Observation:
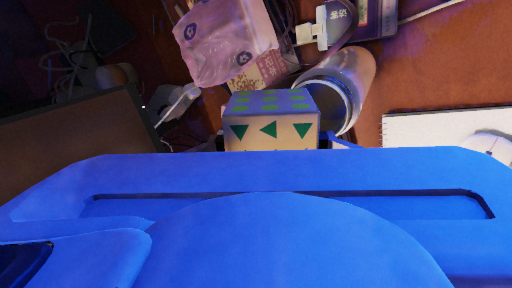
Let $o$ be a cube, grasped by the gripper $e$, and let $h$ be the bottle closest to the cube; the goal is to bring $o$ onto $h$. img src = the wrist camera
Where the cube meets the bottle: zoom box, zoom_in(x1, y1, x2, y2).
zoom_in(180, 10, 400, 230)
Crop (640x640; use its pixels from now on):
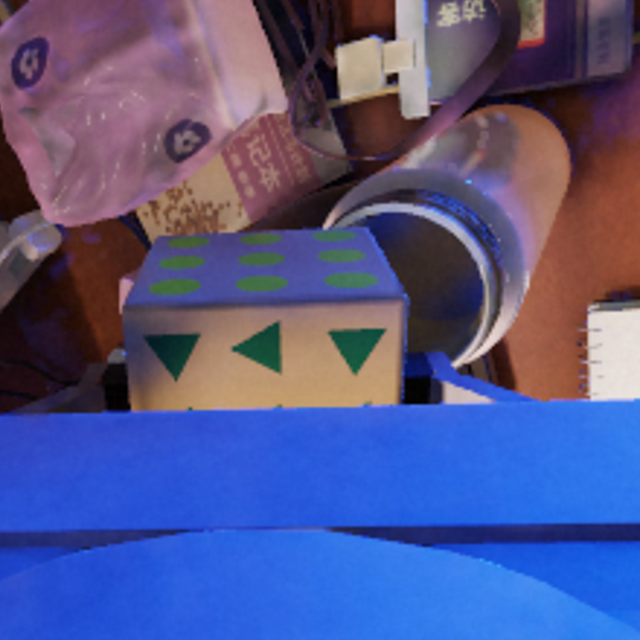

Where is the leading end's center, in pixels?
(263, 330)

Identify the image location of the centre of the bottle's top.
(393, 299)

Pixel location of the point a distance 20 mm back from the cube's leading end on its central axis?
(264, 358)

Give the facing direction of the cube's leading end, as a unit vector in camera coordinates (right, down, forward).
[0.05, -0.44, 0.90]

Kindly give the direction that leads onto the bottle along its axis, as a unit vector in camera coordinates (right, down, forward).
[0.46, -0.43, 0.78]

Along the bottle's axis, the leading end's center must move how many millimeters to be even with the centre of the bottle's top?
22.1 mm

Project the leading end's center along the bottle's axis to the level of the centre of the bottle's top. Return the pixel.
(293, 304)

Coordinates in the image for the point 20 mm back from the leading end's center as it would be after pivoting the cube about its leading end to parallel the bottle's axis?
(232, 357)

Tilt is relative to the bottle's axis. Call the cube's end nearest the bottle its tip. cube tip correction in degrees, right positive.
25

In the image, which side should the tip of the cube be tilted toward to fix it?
Right

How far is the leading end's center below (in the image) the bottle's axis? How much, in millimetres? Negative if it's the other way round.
+7.2

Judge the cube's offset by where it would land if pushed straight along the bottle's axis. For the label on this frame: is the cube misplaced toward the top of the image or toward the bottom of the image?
Bottom

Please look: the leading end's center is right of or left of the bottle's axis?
left

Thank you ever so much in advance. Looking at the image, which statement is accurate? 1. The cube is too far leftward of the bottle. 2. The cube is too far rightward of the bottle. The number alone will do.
1
